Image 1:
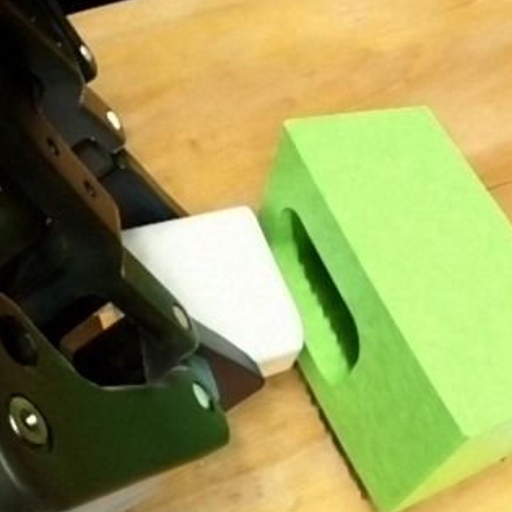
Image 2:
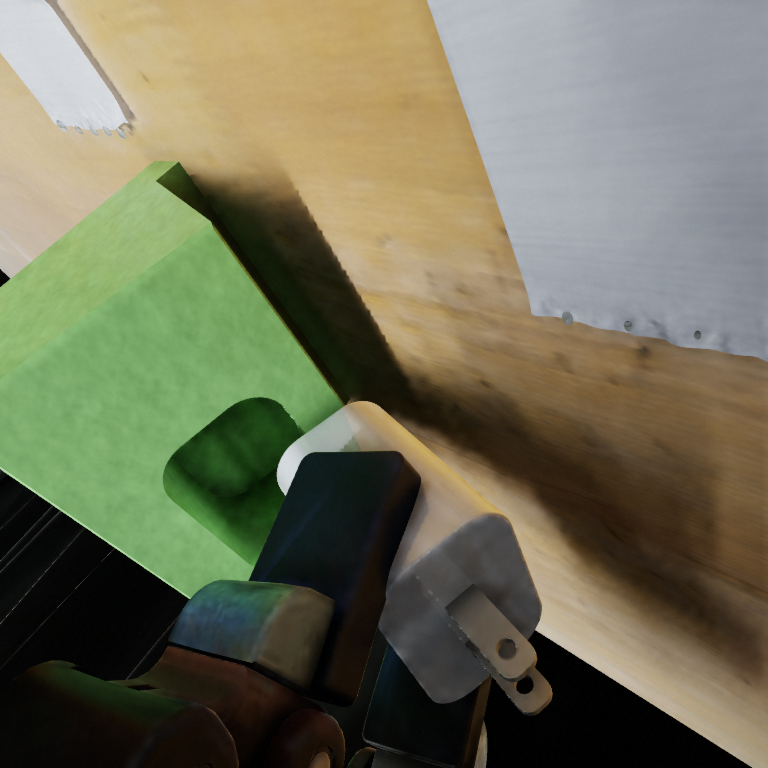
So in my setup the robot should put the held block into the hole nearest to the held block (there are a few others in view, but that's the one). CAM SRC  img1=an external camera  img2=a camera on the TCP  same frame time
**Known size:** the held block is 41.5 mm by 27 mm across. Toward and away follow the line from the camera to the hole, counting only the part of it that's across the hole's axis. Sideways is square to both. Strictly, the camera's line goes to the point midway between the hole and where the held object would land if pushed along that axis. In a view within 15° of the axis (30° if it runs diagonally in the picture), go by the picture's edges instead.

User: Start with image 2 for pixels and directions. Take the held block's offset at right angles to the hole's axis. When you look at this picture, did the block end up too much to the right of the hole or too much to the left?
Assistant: right
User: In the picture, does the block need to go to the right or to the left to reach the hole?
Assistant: It needs to go to the left.
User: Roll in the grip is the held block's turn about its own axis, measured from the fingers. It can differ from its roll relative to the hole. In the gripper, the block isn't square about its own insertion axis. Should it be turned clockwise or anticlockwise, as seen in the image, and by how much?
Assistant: anticlockwise, 9°
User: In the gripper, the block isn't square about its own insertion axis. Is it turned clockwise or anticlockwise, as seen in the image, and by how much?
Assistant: clockwise, 9°
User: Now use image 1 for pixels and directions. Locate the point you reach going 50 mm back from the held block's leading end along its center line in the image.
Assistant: (78, 336)
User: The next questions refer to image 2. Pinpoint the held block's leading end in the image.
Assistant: (356, 486)
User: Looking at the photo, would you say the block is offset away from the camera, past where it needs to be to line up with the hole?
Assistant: Yes
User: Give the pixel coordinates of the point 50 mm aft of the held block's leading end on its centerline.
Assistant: (502, 652)
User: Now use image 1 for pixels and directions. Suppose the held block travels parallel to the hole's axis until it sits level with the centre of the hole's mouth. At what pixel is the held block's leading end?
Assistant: (275, 285)
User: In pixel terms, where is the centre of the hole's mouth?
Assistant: (309, 297)
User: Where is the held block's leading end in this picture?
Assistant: (263, 288)
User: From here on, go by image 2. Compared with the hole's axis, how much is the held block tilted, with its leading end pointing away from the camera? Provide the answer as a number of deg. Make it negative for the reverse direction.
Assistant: 1
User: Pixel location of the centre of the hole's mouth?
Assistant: (265, 488)
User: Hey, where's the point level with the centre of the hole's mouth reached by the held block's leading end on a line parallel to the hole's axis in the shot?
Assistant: (349, 479)
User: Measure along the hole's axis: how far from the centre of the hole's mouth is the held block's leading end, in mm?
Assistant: 3.3 mm
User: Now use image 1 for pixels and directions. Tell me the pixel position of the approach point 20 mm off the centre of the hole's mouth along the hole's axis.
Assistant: (232, 318)
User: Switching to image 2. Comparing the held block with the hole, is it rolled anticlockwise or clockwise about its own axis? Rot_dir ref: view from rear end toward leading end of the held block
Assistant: Clockwise
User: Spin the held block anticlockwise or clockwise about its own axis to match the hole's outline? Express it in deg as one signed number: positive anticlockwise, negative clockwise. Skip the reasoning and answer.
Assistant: 6
